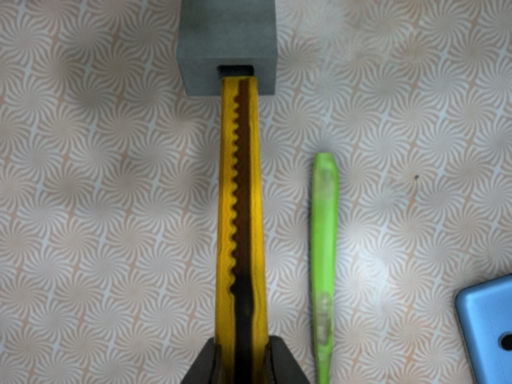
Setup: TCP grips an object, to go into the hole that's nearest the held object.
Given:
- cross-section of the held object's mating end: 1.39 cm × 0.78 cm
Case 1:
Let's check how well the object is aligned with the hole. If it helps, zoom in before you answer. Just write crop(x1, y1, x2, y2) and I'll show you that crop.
crop(130, 30, 330, 230)
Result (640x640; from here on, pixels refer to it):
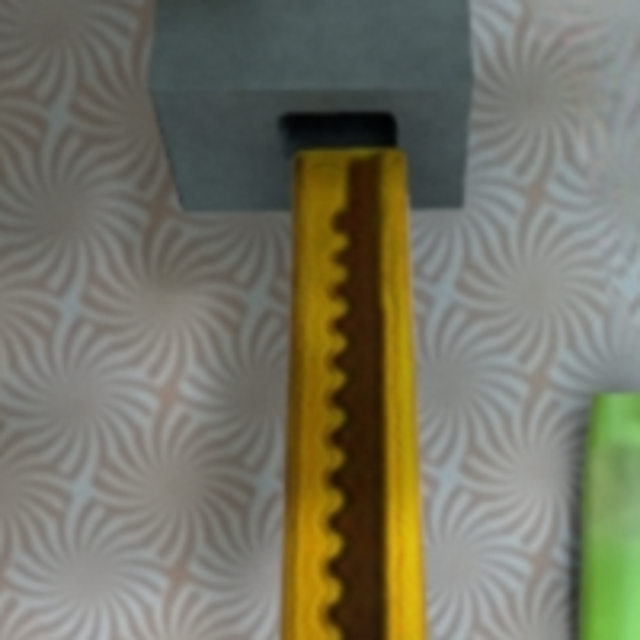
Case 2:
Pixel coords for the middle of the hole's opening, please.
[337, 137]
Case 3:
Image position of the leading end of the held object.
[350, 168]
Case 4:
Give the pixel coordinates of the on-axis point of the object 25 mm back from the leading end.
[351, 323]
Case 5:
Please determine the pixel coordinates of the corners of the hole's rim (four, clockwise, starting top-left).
[275, 113], [396, 111], [396, 160], [282, 162]
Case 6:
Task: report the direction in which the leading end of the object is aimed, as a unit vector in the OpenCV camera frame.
[-0.03, -0.86, 0.50]
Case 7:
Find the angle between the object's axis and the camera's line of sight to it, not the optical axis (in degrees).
42°
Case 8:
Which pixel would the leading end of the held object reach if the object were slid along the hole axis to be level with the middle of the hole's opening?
[350, 149]
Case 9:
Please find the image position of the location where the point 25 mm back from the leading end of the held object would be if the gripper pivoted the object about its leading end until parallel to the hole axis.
[350, 339]
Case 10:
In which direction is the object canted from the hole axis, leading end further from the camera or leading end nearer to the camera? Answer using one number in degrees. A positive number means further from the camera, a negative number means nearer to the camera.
7
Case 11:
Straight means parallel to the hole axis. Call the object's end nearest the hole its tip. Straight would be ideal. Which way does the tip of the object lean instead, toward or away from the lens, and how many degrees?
Away from the lens, 7°
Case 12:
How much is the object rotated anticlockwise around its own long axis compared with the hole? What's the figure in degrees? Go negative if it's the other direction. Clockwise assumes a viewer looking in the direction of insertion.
0
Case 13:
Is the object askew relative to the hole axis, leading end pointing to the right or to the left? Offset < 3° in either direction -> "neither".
neither
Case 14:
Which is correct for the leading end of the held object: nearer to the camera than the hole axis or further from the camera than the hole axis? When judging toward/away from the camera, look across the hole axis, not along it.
further
